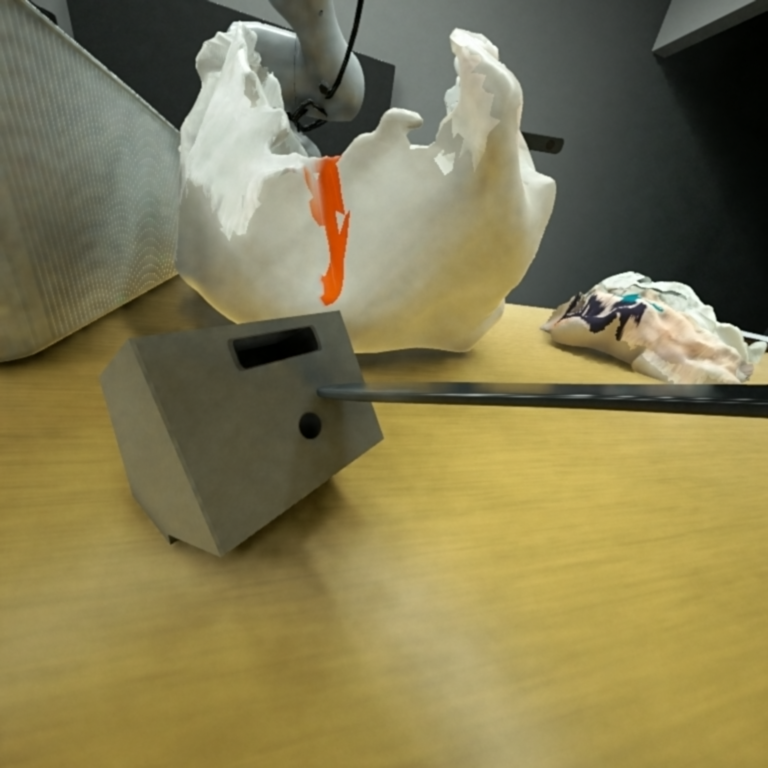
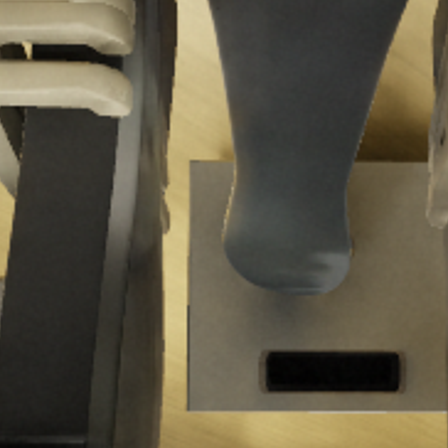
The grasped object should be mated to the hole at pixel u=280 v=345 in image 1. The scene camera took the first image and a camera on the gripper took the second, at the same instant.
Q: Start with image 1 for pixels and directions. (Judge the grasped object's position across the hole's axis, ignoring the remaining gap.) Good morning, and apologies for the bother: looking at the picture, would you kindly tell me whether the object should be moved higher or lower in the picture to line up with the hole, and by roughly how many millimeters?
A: Higher, by 15.4 mm

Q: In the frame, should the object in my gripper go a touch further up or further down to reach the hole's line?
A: up

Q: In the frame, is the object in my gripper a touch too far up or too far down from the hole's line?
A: down

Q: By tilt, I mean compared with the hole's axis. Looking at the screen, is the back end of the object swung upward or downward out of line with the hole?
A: downward

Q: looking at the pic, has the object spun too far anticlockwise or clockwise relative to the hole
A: clockwise

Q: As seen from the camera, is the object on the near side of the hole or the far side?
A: far
